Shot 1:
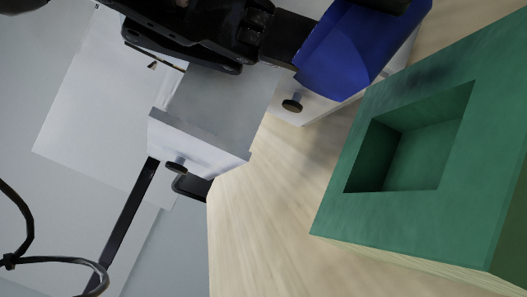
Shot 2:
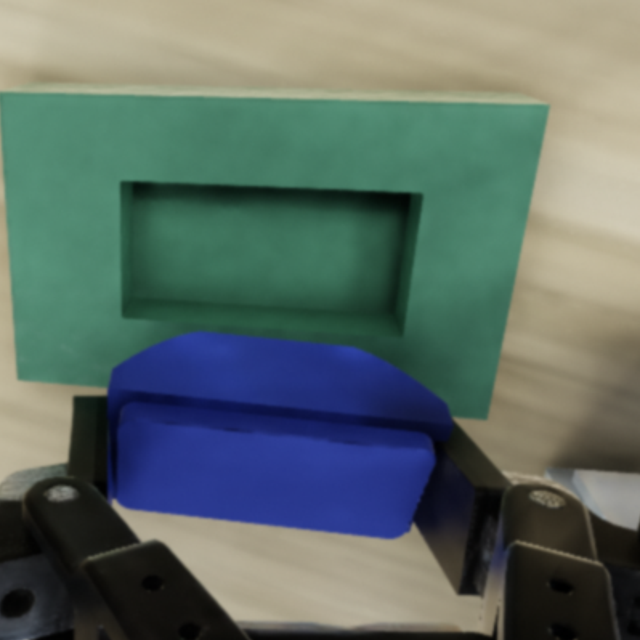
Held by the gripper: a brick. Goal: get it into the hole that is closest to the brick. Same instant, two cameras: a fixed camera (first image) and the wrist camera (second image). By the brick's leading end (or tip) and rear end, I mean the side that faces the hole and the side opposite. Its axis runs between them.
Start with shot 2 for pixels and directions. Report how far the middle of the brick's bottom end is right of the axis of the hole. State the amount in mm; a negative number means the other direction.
2.9

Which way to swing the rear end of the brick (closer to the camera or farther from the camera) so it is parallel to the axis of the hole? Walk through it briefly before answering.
Leading end at (264, 395)
20 mm back along its center line: (266, 465)
If it were straight, that would be at (261, 443)
The difference has a component of 23.8 px farther from the camera
At about 4.4 px/mm, that's 23.8 / 4.4 = 5.4 mm
Its rear end leans asin(5.4 / 20) = 16° that way, so its leading end points closer to the camera
Answer: Closer

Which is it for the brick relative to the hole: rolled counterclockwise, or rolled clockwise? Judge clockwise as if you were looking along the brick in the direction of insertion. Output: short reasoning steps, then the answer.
Across its leading end, its midline runs from (177, 386) to (353, 405)
Matched to the hole, that would run from (177, 391) to (354, 400)
So it's rolled about 5° clockwise
Answer: Clockwise

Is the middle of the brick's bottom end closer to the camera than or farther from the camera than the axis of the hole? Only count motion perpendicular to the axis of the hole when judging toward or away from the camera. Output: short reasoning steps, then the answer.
Shot 2: leading end at (264, 395), hole at (262, 259)
Shot 1: leading end at (382, 59), hole at (397, 146)
Let g be the gap along the axis, d the offset away from shot 2's camera, and s the offset to the right in shot 2
s ≈ 2.9 mm
In shot 2 it looks 29.3 mm out along the axis: 0.3 g + 0.95 d - 0.03 s = 29.3
In shot 1 it looks 17.9 mm out along the axis: 0.92 g + 0.12 d + 0.37 s = 17.9
Solving: g = 14.9 mm, d = 26.2 mm
Answer: Farther

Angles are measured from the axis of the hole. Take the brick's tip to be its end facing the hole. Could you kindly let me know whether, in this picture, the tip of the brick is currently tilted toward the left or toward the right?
The tip is tilted toward the left.

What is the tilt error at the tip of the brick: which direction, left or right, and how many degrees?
Left, 4°

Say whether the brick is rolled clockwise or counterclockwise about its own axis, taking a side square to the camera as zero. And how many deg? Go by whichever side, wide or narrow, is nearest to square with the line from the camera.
Clockwise, 9 deg
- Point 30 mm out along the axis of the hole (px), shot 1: (318, 106)
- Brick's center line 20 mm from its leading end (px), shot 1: (338, 20)
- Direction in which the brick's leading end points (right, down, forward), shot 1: [0.77, 0.64, 0.04]
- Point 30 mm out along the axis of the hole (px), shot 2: (257, 307)
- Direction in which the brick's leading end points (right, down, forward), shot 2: [0.10, -0.62, 0.78]
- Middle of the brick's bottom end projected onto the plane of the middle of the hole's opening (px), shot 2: (266, 366)
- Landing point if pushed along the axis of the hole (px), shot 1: (419, 78)

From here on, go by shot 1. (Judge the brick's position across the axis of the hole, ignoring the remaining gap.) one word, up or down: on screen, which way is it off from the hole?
up
